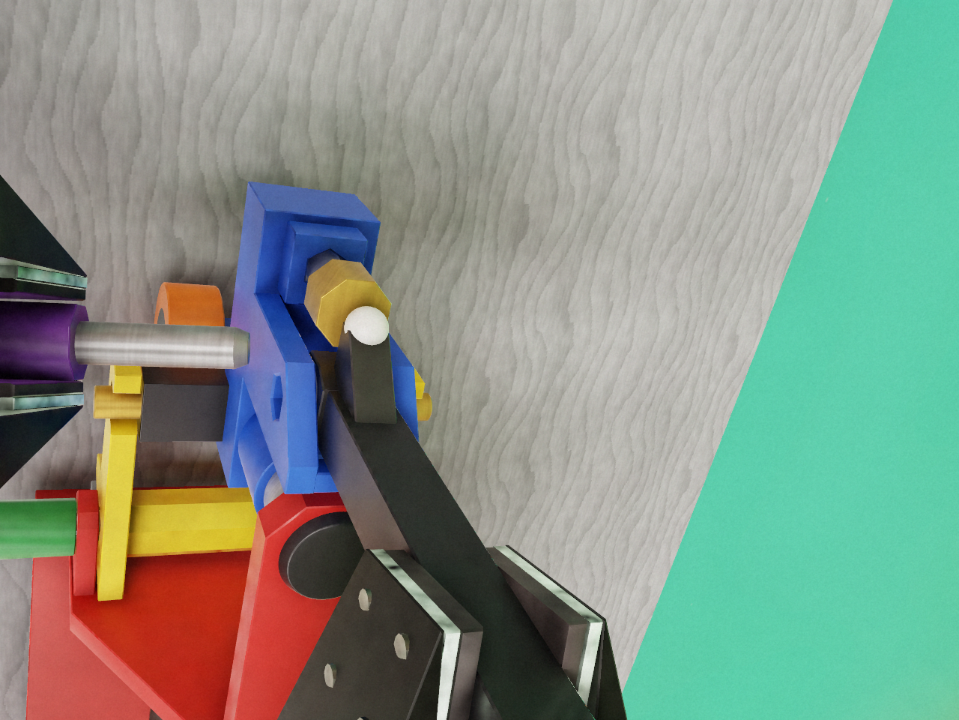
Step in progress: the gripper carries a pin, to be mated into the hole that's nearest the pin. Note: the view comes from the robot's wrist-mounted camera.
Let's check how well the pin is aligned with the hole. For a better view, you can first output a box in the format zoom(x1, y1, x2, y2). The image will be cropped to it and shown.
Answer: zoom(120, 240, 360, 480)
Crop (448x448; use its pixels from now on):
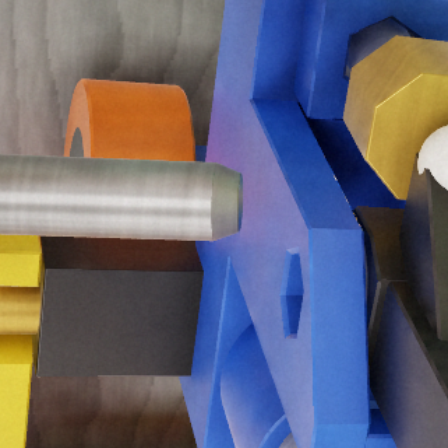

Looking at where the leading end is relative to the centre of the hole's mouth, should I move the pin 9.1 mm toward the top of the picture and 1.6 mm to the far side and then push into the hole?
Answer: Not yet. That move goes the wrong way. Swing the pin's tail end 16° to the near side, pivoting on its leading end. Shift the pin 9.1 mm toward the bottom of the picture and 1.6 mm to the far side. Then push it straight in.

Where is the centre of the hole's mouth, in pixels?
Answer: (292, 293)

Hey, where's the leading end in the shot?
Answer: (240, 202)

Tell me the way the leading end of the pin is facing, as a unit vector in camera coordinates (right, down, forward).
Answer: [0.99, 0.03, 0.17]

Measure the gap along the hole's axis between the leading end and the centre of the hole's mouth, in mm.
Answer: 6.0 mm

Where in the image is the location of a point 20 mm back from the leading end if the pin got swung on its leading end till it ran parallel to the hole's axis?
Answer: (31, 192)

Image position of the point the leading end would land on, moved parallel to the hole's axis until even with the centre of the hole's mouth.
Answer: (299, 205)
